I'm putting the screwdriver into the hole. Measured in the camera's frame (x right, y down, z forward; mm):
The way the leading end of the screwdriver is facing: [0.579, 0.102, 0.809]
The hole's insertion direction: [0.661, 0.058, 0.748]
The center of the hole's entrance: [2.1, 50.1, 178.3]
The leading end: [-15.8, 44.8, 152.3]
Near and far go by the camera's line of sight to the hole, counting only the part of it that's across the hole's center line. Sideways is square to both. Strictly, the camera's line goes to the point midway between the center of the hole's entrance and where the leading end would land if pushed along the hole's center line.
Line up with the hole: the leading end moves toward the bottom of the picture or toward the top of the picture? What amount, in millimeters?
down, 2.0 mm

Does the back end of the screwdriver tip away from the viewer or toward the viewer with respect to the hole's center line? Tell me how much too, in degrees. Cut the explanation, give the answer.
toward, 6.4 degrees

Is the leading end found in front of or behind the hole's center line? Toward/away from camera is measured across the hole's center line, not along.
in front
